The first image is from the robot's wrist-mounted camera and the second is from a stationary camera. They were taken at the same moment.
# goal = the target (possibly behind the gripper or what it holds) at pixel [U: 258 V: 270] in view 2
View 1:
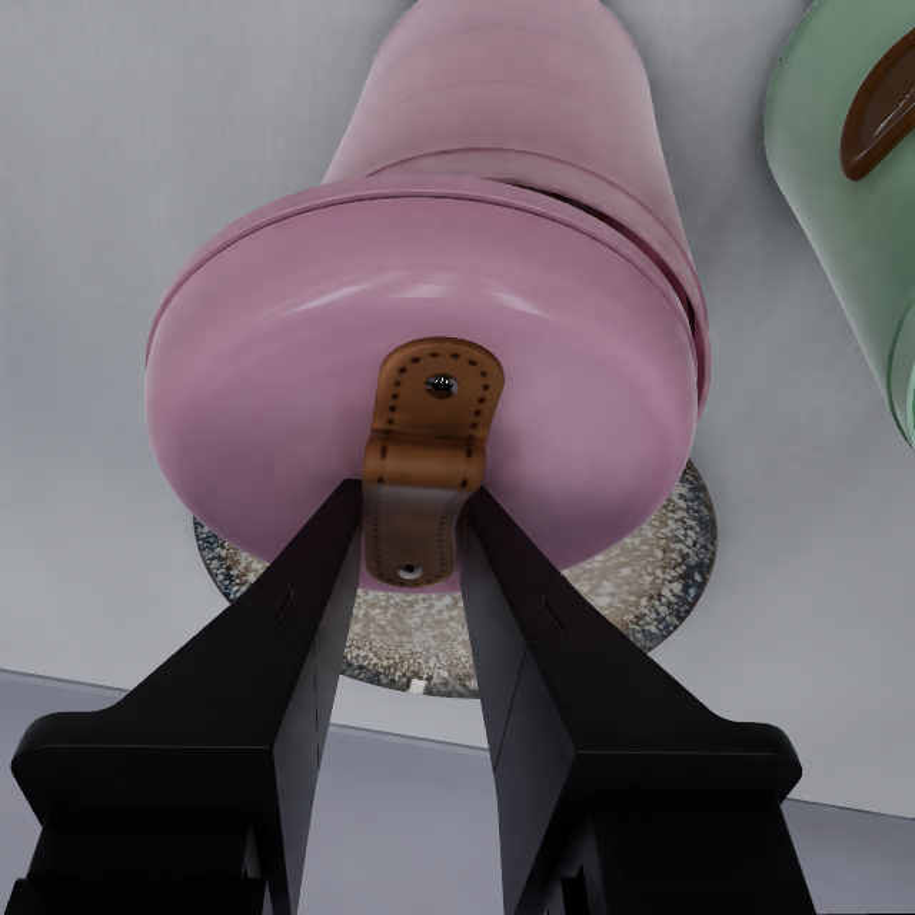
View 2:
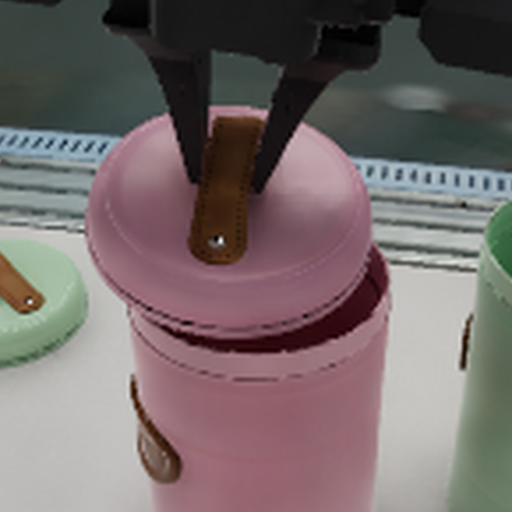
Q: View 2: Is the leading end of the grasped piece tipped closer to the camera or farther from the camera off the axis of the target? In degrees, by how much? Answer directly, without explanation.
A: 11.4° farther

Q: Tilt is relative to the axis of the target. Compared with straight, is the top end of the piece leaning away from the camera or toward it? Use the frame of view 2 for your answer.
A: Toward

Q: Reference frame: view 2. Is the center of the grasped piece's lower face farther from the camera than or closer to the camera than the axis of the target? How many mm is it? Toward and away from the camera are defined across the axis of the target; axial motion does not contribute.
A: 9 mm farther

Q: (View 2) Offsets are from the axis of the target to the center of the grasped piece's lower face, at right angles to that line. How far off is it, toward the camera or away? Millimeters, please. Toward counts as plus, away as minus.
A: -9 mm

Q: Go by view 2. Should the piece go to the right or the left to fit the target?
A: It should go to the right.

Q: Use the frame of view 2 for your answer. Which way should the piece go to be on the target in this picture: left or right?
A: right

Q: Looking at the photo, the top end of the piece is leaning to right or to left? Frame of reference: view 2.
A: right

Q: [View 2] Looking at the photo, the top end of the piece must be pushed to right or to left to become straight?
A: left

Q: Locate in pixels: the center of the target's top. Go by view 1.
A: (481, 390)

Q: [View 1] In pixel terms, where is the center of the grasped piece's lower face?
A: (424, 399)

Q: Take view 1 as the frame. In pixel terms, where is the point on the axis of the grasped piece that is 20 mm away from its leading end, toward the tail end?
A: (423, 476)

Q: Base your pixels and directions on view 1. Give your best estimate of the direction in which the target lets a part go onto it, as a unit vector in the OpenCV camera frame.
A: [0.08, -0.68, 0.73]

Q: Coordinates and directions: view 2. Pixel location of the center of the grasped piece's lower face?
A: (228, 227)

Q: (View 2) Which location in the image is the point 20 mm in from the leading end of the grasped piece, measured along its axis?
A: (232, 189)

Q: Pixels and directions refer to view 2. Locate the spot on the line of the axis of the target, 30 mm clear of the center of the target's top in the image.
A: (258, 205)

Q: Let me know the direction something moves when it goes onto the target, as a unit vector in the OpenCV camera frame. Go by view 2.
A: [-0.08, 0.81, 0.58]

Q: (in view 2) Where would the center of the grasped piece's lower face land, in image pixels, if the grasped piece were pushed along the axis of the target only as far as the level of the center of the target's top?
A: (229, 259)

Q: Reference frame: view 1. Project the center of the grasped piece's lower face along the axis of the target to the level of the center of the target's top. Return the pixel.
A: (431, 359)

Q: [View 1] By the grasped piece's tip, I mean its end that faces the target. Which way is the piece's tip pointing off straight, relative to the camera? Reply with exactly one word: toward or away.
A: toward

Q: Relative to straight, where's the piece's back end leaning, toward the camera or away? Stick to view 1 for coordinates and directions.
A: It's leaning away from the camera.
